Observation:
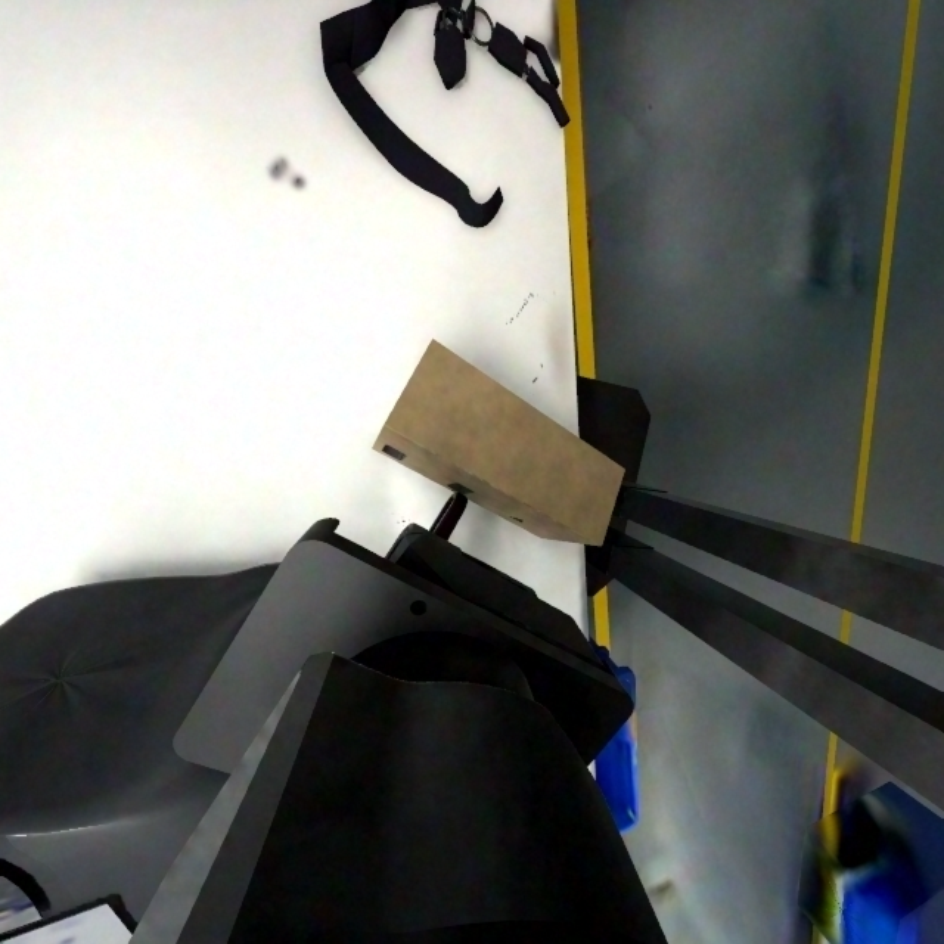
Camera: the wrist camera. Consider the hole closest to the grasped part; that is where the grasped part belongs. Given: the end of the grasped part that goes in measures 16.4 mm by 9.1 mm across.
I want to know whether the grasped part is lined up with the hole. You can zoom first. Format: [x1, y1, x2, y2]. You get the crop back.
[410, 410, 560, 560]
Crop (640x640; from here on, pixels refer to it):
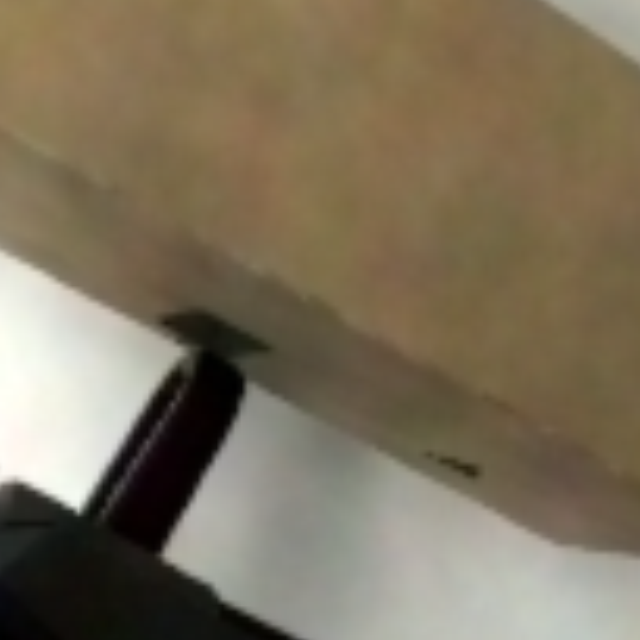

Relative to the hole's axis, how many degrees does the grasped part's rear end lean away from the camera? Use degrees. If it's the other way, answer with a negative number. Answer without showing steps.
6.7

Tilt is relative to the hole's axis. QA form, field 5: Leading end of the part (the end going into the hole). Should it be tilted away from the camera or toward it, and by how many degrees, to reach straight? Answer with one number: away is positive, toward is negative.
6.7°

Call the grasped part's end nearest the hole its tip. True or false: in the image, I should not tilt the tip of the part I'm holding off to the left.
False

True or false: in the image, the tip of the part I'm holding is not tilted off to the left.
True

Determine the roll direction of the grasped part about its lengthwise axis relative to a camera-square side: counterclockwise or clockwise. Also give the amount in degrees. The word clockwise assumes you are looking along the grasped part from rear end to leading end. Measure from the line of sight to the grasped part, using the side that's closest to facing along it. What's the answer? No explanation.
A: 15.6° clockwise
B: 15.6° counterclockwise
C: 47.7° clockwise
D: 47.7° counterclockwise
A

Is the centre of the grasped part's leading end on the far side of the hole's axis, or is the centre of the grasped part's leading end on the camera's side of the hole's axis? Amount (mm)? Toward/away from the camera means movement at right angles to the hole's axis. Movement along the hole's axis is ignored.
Unclear from this view: somewhere between 10 mm to the camera's side and 6 mm to the far side. I'd look again from closer, or from another side.

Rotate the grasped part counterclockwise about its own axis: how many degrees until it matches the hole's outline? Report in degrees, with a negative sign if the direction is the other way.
-1.2

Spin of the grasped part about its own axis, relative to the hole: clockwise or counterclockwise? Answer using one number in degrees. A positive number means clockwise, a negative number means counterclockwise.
-1.2
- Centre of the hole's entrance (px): (212,334)
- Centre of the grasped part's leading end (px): (222,357)
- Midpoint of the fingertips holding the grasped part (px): (76,581)
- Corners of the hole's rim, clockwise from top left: (154,320), (200,309), (276,350), (223,357)
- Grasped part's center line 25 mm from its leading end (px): (124,522)
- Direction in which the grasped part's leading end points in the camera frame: [0.50, -0.85, 0.16]
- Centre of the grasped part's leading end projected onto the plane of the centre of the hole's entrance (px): (228,344)
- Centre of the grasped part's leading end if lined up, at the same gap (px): (207,347)
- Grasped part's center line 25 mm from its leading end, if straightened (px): (143,532)
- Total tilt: 9.1°
